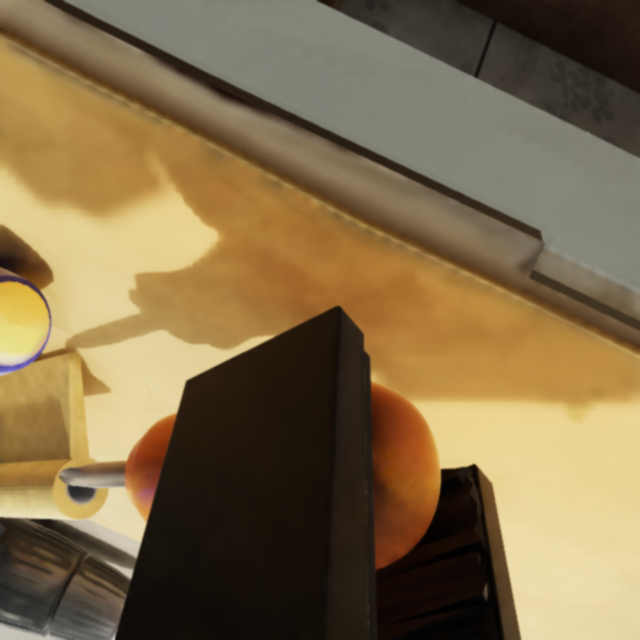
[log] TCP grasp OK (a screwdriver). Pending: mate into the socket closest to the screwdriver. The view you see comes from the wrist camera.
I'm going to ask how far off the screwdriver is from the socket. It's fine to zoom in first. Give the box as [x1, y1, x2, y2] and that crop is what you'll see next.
[0, 400, 160, 560]
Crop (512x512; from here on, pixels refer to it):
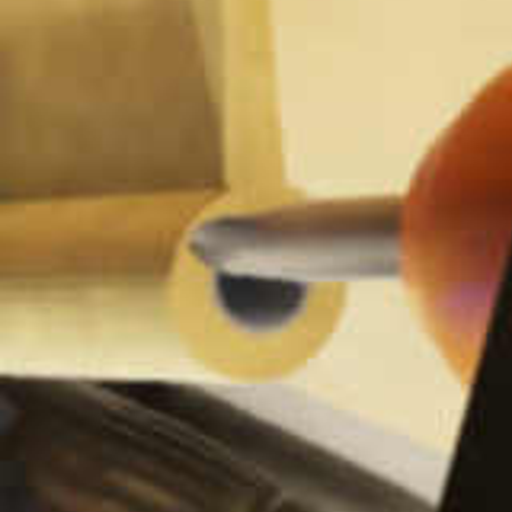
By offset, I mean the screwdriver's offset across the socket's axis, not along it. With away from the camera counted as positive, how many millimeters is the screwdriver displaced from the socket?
-9.8 mm
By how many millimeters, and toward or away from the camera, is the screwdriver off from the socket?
9.8 mm toward the camera.
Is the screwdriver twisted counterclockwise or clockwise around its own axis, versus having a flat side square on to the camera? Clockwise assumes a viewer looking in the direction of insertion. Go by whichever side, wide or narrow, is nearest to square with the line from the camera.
Counterclockwise
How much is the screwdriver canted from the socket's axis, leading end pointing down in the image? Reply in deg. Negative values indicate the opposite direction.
-1
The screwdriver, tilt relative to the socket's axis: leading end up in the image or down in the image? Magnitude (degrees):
Up, 1°
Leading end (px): (192, 241)
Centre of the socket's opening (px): (262, 281)
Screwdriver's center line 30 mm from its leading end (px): (422, 239)
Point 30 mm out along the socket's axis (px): (485, 278)
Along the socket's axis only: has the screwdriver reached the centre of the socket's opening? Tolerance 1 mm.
No
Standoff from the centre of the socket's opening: 6.9 mm
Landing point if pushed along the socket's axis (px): (146, 242)
